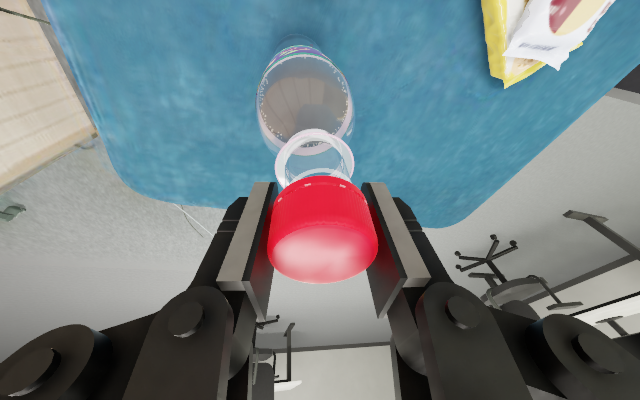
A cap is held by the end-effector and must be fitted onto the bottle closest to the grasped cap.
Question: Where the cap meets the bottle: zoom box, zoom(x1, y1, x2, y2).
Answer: zoom(250, 110, 410, 270)
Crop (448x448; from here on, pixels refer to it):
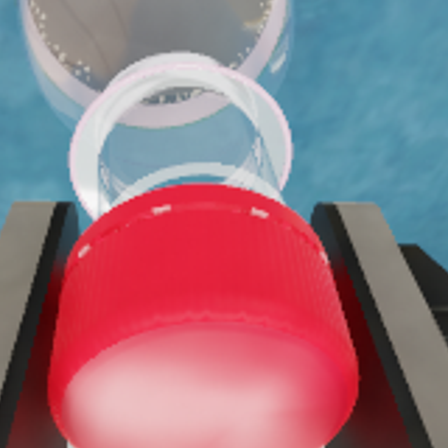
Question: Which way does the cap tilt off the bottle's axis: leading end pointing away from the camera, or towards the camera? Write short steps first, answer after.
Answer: If it were straight, the cap would be seen about 48° from end-on
It's seen about 45° from end-on
Its rear end leans 48 - 45 = 3° towards the camera, so its leading end points away from the camera
Answer: away
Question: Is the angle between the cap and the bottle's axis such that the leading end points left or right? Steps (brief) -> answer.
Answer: Leading end at (197, 291)
10 mm back along its center line: (201, 359)
If it were straight, that would be at (208, 362)
The difference has a component of 5.7 px left
At about 9.61 px/mm, that's 5.7 / 9.61 = 0.6 mm
Its rear end leans asin(0.6 / 10) = 3° that way, so its leading end points right
Answer: right
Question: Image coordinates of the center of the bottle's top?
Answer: (195, 243)
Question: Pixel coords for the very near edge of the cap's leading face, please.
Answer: (179, 183)
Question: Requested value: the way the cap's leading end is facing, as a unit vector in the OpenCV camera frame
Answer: [-0.05, -0.65, 0.76]
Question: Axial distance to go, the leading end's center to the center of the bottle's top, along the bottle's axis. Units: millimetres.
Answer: 8.3 mm
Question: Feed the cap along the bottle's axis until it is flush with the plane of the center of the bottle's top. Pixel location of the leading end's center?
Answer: (189, 243)
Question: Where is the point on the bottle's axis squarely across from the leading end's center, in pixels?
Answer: (203, 291)
